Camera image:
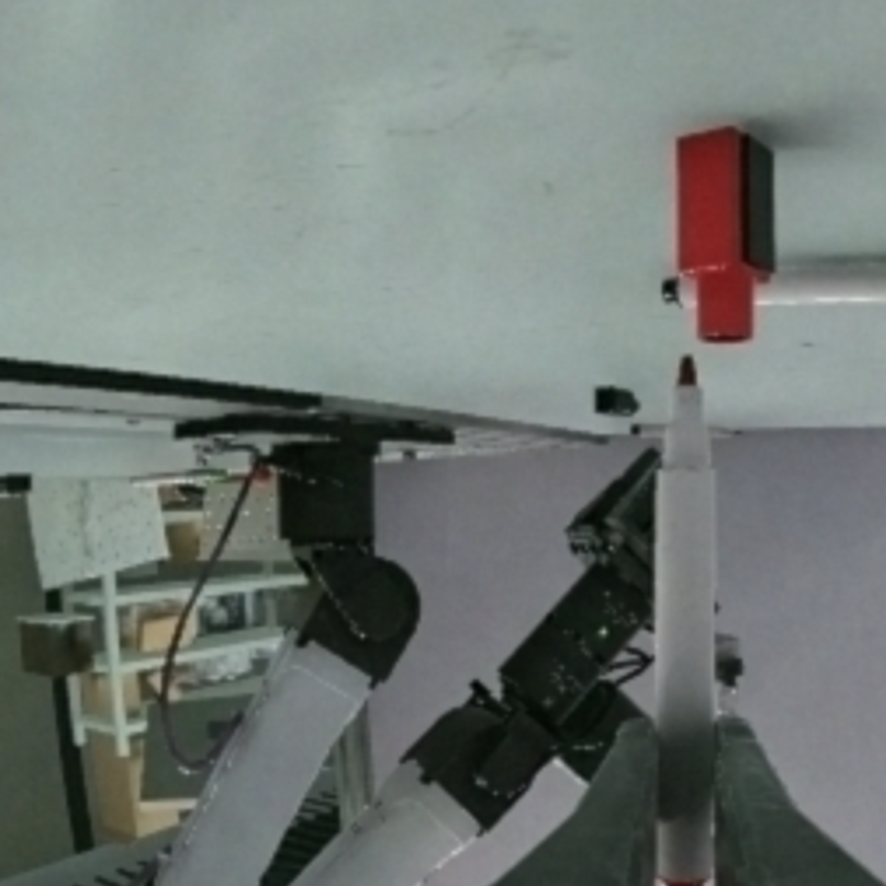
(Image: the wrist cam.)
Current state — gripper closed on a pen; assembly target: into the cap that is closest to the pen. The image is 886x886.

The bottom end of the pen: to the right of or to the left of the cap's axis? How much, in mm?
Left, 6 mm
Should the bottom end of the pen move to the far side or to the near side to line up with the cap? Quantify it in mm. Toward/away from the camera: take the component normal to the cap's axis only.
Unclear from this view: probably between 5 mm to the near side and 8 mm to the far side. I'd look again from closer, or from another side.
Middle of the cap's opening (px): (725, 339)
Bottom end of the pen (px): (687, 354)
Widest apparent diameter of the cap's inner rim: 47 px
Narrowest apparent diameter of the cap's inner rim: 8 px
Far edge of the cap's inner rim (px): (724, 343)
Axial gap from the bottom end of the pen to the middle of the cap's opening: 2 mm
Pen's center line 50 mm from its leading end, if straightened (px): (689, 672)
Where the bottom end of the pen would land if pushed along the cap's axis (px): (687, 339)
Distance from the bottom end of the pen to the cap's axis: 6 mm
